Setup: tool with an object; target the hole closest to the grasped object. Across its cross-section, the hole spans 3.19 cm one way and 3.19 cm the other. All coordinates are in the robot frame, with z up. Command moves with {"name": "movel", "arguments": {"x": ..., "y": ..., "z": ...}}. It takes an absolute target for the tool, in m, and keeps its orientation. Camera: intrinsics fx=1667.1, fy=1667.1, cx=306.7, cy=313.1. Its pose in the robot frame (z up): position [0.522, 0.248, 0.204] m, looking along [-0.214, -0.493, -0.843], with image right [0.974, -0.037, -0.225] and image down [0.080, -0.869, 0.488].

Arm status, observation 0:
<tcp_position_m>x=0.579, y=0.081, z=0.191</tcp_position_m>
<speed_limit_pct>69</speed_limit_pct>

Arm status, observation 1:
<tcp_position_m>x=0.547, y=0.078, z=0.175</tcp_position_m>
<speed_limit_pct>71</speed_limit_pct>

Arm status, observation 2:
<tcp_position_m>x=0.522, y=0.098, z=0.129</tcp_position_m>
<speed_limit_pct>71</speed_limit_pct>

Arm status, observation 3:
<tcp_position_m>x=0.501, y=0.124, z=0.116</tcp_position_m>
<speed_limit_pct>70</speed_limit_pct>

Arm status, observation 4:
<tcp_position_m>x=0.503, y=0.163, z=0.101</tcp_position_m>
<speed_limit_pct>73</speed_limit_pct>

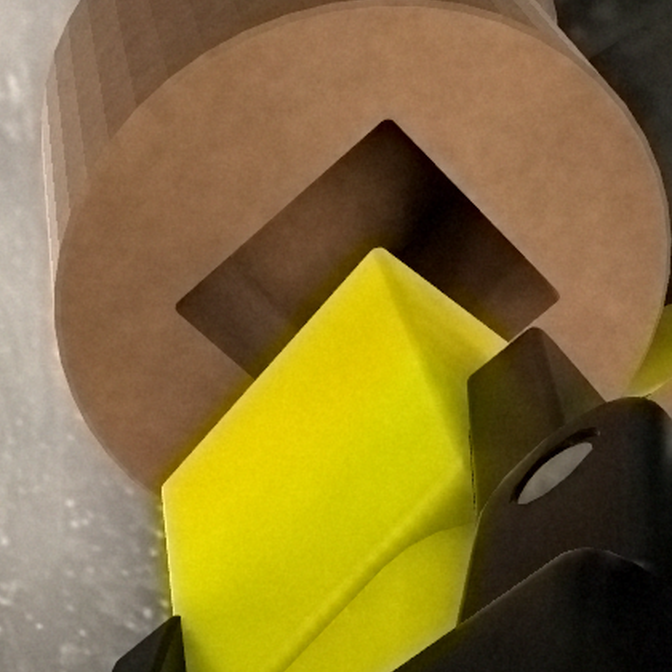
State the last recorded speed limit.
73%

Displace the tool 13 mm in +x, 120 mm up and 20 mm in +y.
{"name": "movel", "arguments": {"x": 0.516, "y": 0.183, "z": 0.221}}

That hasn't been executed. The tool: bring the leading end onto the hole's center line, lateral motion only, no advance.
{"name": "movel", "arguments": {"x": 0.508, "y": 0.159, "z": 0.099}}
